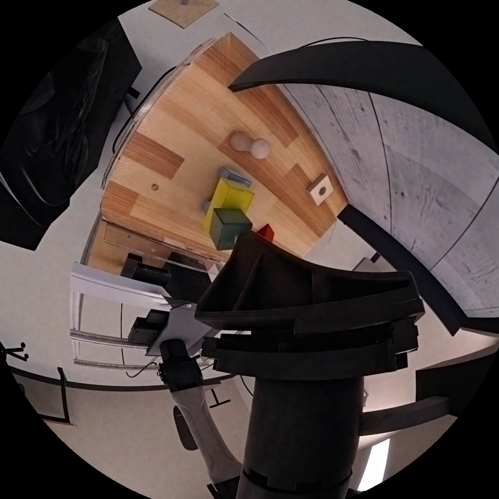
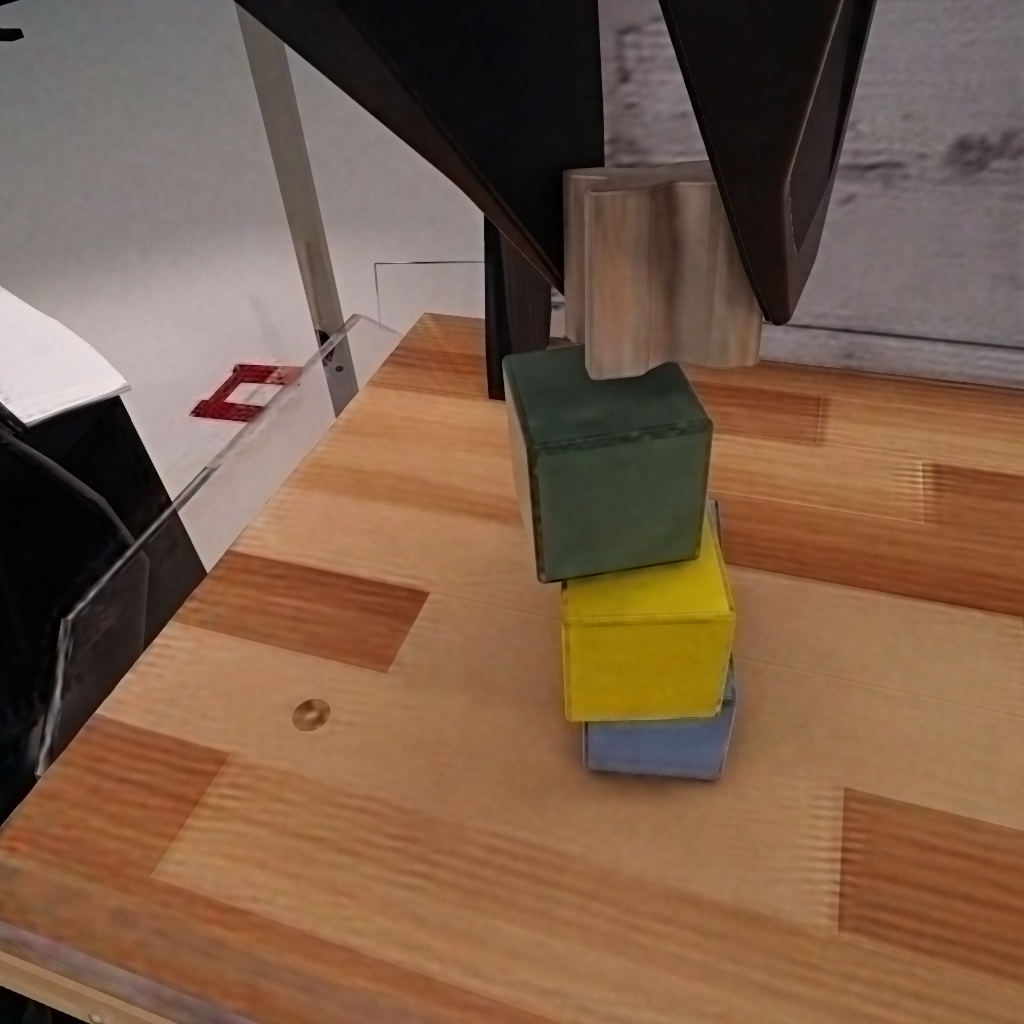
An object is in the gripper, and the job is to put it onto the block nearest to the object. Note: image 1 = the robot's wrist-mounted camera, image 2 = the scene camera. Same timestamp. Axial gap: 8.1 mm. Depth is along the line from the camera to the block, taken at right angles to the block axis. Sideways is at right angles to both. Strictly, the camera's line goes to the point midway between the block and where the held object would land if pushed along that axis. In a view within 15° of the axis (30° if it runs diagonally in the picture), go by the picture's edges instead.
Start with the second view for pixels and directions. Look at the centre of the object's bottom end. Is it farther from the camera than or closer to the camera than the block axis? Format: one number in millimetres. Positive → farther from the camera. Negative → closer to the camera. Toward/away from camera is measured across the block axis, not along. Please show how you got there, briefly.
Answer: The second view: leading end at (655, 348), block at (601, 384)
The first view: leading end at (245, 246), block at (235, 237)
Let g be the gap along the axis, d the offset away from the second view's camera, and s the offset to the right in the second view
s ≈ 8.4 mm
In the second view it looks 5.5 mm out along the axis: 0.84 g + 0.55 d - 0.02 s = 5.5
In the first view it looks 11.4 mm out along the axis: 0.69 g - 0.42 d + 0.59 s = 11.4
Solving: g = 8.1 mm, d = -2.1 mm
Answer: -2.1
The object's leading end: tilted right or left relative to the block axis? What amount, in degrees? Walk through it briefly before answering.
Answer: Leading end at (655, 348)
20 mm back along its center line: (660, 211)
If it were straight, that would be at (663, 220)
The difference has a component of 1.9 px left
At about 7.27 px/mm, that's 1.9 / 7.27 = 0.3 mm
Its back end leans asin(0.3 / 20) = 1° that way, so its leading end points right
Answer: Right, 1 degree
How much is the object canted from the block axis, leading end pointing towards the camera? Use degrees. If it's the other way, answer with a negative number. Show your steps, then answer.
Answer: If it were straight, the object would be seen about 59° from end-on
It's seen about 72° from end-on
Its back end leans 72 - 59 = 13° farther from the camera, so its leading end points closer to the camera
Answer: 13
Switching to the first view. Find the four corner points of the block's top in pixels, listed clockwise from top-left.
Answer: (222, 224), (253, 223), (245, 249), (217, 251)
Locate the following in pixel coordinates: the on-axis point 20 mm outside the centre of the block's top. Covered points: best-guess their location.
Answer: (244, 252)
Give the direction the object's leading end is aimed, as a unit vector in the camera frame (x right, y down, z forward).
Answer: [-0.51, -0.44, 0.74]
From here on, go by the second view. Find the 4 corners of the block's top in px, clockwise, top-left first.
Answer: (500, 352), (663, 330), (718, 422), (526, 450)
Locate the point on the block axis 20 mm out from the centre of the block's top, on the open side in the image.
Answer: (602, 269)
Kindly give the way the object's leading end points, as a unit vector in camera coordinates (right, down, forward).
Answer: [0.05, 0.87, 0.49]
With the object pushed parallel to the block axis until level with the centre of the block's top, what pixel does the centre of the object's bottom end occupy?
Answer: (653, 392)
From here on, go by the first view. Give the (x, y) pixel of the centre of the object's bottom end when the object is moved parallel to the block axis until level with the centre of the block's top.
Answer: (241, 241)
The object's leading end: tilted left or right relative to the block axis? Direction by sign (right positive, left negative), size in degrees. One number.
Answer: -10
